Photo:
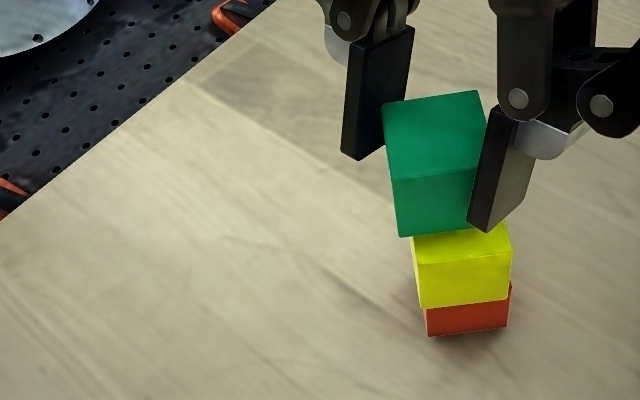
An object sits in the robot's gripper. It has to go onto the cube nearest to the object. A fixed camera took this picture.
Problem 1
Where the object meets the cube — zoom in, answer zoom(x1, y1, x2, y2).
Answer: zoom(330, 80, 560, 310)
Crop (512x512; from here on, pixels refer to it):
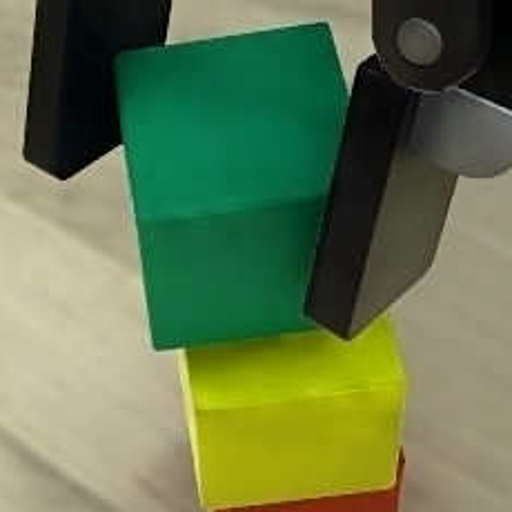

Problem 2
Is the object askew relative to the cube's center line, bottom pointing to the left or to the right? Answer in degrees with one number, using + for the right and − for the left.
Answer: 1

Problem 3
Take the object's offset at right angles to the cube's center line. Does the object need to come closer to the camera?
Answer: Yes.

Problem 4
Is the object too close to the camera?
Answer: No.

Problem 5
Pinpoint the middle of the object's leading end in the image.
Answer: (242, 254)

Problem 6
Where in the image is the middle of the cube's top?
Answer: (281, 307)

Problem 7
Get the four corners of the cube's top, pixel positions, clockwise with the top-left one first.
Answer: (165, 236), (363, 209), (410, 384), (193, 411)

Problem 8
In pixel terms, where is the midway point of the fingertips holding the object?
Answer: (219, 223)

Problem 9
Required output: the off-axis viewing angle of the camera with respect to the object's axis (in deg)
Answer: 37 degrees

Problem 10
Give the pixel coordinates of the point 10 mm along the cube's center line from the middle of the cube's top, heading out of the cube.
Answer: (282, 264)

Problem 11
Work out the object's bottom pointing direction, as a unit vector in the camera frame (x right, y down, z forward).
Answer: [0.16, 0.59, 0.79]

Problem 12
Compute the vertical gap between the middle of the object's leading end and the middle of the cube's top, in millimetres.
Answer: 3.0 mm

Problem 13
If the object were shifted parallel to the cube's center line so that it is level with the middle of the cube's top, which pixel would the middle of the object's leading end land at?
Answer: (242, 267)

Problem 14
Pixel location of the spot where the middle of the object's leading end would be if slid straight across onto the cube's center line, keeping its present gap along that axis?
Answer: (281, 294)
